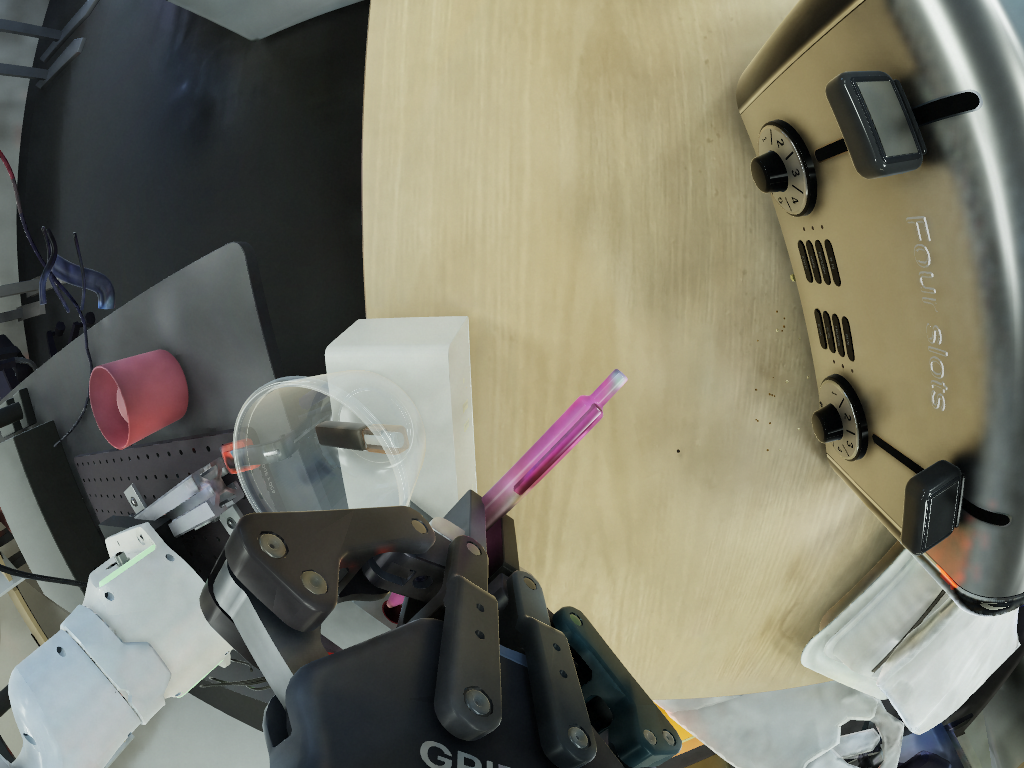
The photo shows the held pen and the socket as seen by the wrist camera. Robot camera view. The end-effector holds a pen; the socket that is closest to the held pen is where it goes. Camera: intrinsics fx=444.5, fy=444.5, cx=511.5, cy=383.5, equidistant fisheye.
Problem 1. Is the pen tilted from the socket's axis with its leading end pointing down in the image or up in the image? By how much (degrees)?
down, 2 degrees
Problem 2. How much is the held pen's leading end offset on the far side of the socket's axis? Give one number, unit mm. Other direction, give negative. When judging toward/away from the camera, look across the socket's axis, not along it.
-3.2
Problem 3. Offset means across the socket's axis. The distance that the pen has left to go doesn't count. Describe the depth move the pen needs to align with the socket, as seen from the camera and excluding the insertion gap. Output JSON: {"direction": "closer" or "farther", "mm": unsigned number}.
{"direction": "farther", "mm": 3.2}
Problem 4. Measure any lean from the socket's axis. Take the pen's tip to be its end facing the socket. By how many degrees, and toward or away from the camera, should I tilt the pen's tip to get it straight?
5 degrees, away from the camera.
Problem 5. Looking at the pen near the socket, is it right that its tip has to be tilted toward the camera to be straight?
No
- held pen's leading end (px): (388, 605)
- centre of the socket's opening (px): (394, 611)
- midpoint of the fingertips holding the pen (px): (474, 522)
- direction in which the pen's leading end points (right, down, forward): [-0.65, 0.72, 0.23]
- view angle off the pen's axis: 45 degrees
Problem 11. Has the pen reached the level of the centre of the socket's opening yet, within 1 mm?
no
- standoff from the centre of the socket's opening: 3.4 mm
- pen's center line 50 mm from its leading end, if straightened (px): (451, 552)
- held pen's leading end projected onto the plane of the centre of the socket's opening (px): (385, 608)
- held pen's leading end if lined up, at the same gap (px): (398, 609)
